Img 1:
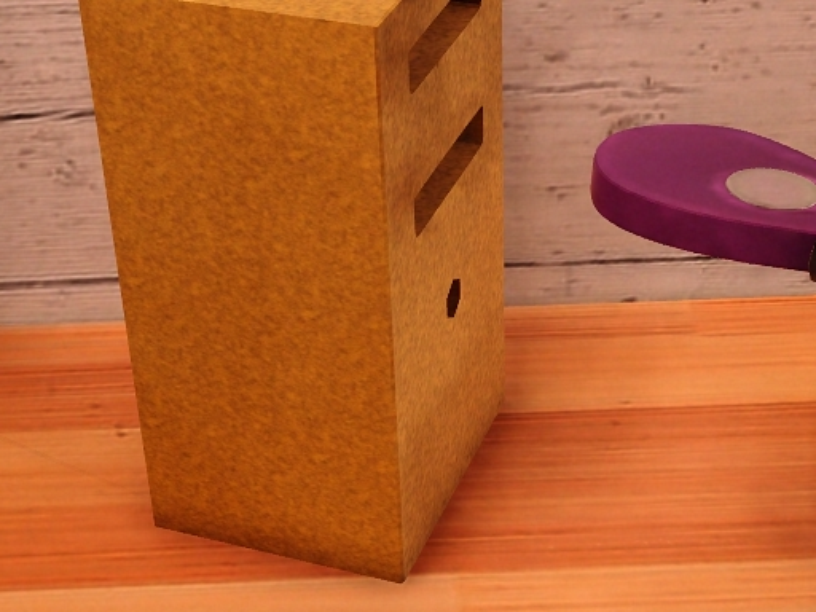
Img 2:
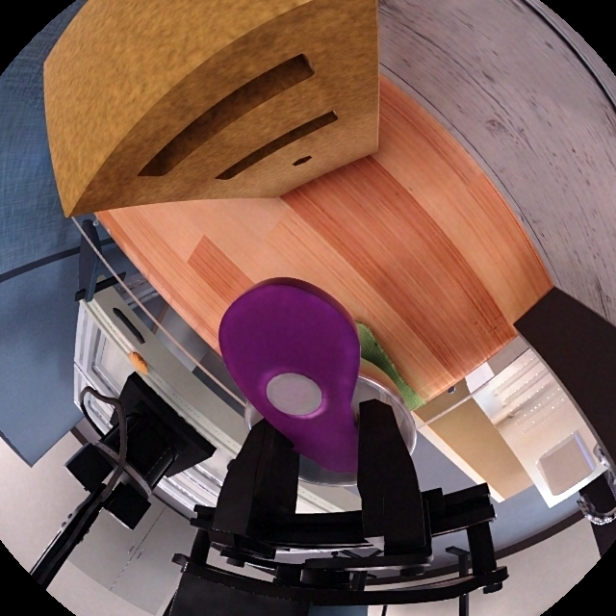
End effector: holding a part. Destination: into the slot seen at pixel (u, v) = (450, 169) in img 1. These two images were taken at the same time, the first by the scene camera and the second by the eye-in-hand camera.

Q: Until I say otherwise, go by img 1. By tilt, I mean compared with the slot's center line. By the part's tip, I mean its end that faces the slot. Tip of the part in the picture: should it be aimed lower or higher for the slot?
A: lower
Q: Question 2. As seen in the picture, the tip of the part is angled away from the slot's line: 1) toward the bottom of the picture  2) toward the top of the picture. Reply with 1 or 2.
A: 2
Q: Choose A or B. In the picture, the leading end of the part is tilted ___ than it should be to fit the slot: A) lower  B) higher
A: B
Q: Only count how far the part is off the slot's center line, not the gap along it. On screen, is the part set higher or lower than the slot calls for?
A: higher
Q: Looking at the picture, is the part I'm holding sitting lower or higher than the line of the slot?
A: higher
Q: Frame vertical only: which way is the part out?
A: Toward the top
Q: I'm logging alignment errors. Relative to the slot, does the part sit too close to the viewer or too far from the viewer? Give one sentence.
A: It sits too close to the viewer.
